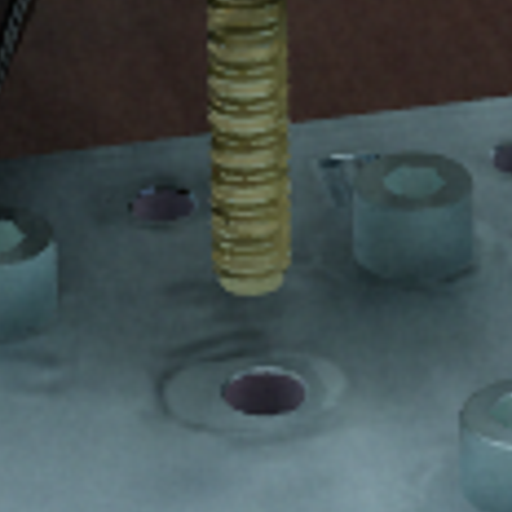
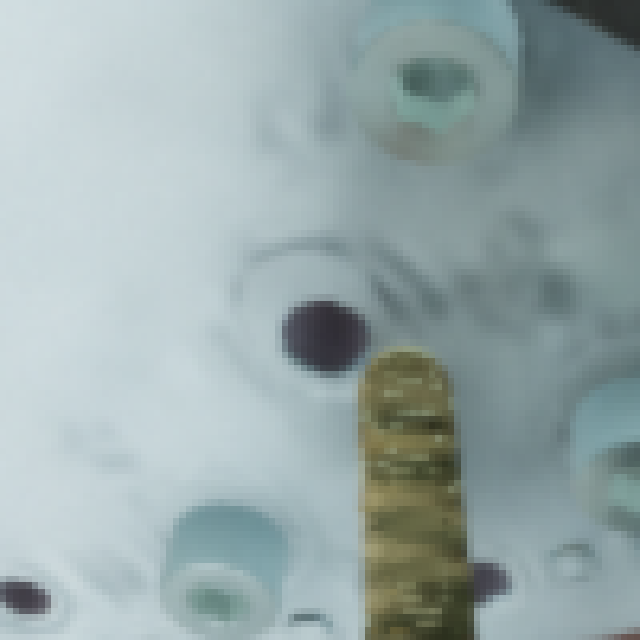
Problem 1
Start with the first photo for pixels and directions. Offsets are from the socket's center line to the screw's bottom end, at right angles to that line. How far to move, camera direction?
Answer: 8.4 mm toward the camera.
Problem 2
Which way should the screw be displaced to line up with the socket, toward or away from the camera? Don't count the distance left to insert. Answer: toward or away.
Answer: toward
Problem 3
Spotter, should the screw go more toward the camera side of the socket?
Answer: Yes
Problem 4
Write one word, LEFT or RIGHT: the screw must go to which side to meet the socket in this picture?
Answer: RIGHT
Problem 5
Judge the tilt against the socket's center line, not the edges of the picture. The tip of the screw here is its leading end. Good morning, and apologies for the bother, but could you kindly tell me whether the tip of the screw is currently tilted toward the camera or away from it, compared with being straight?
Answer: Toward
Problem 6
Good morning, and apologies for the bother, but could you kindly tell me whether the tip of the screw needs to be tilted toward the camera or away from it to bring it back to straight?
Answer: Away
